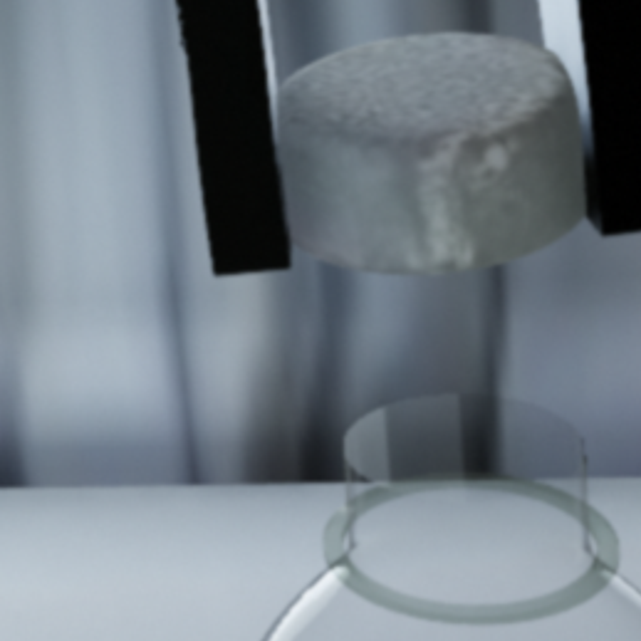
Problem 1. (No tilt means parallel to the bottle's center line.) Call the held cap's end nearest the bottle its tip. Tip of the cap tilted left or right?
Right

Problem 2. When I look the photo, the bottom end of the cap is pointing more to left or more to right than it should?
right

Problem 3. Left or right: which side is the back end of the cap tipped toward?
Left

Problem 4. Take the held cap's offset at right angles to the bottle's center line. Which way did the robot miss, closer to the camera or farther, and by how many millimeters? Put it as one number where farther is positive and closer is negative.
-2 mm

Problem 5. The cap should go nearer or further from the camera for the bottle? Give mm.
Further, 2 mm.

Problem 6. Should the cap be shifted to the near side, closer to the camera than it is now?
No

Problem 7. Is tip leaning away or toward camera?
away

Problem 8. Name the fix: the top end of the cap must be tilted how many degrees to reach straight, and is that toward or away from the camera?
7 degrees away from the camera

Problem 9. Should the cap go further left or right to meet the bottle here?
right

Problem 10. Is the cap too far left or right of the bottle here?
left
